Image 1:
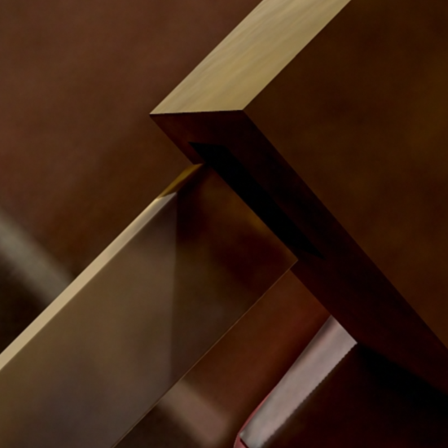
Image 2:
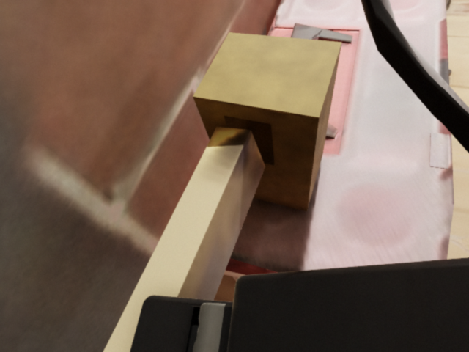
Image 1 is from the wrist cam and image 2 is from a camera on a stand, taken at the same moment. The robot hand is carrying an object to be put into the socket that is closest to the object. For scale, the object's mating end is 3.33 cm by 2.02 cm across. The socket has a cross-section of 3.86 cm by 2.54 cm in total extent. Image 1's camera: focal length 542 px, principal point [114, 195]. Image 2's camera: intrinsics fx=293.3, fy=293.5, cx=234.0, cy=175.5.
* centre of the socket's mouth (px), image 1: [253, 197]
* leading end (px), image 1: [241, 209]
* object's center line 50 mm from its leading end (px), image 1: [104, 345]
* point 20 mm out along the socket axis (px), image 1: [198, 254]
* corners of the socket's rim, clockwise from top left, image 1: [187, 141], [225, 145], [327, 261], [275, 238]
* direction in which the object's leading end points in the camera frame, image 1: [0.71, -0.70, 0.04]
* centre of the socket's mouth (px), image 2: [251, 142]
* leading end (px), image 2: [242, 147]
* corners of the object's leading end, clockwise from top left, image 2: [216, 126], [251, 129], [266, 166], [235, 162]
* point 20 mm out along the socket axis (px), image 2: [238, 172]
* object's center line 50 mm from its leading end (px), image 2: [206, 228]
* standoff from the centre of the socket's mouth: 3.4 mm
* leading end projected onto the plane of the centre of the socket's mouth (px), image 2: [244, 142]
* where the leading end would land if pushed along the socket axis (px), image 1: [250, 200]
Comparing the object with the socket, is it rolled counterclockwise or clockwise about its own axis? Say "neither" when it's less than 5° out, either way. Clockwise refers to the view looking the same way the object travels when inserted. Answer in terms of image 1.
counterclockwise
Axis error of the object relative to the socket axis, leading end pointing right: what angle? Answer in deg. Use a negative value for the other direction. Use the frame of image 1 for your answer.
1
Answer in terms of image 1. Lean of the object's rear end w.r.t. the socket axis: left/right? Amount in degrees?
left, 1°
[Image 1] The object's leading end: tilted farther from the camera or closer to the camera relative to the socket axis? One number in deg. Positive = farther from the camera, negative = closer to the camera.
0
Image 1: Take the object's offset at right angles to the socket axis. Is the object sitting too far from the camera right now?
Yes
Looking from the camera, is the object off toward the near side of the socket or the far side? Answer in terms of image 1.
Far side
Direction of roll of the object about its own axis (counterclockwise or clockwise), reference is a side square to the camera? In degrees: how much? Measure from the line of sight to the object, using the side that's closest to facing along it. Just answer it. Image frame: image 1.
clockwise, 14°
